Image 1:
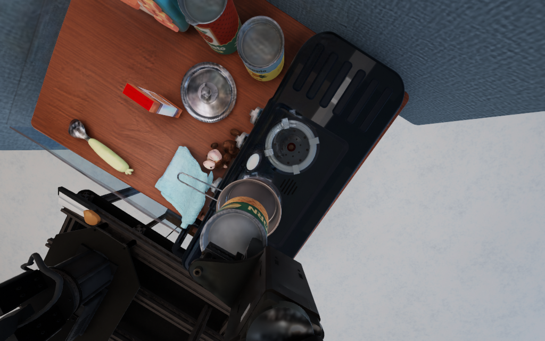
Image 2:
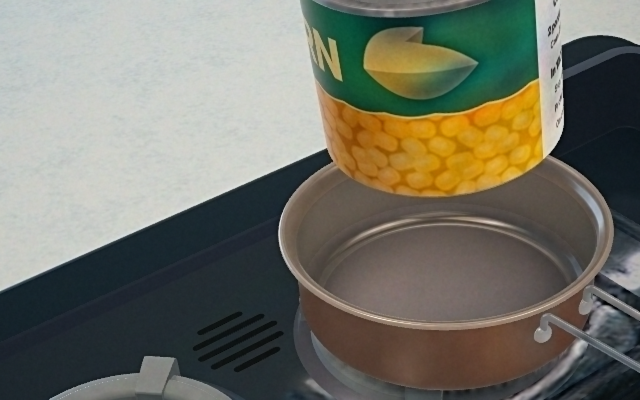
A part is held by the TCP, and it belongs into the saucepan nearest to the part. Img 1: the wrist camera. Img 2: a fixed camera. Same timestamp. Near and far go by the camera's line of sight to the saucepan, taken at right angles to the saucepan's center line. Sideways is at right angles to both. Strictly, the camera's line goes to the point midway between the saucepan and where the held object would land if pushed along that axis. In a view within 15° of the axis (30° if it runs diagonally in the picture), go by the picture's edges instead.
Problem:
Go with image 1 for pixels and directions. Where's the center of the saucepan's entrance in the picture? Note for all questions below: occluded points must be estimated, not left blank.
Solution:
(248, 211)
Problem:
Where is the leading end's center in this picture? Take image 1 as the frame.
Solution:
(243, 221)
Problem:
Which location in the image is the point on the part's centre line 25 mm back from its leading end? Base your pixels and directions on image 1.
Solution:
(239, 229)
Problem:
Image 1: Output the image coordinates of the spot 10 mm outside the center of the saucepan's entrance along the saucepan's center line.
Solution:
(246, 214)
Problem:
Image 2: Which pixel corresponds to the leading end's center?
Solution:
(443, 127)
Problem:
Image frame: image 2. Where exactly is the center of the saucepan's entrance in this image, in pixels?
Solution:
(444, 220)
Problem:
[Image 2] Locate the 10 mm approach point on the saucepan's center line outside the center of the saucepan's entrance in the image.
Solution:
(443, 192)
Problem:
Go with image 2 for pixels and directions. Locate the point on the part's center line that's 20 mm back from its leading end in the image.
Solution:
(436, 65)
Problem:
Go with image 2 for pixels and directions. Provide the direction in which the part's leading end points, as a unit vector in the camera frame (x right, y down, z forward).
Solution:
[0.15, 0.79, 0.59]
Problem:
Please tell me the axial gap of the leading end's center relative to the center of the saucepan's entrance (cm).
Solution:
3.19
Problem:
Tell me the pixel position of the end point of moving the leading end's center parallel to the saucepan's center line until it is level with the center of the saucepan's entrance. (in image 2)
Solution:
(445, 220)
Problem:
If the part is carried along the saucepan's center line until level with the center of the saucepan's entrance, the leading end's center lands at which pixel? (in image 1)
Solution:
(248, 211)
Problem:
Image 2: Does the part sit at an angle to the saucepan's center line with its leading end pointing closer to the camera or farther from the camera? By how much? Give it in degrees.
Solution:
3° farther
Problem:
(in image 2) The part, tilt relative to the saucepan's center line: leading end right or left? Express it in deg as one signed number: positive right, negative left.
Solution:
4
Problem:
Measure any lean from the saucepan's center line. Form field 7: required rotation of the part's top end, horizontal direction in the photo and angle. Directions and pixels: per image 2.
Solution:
Right, 4°
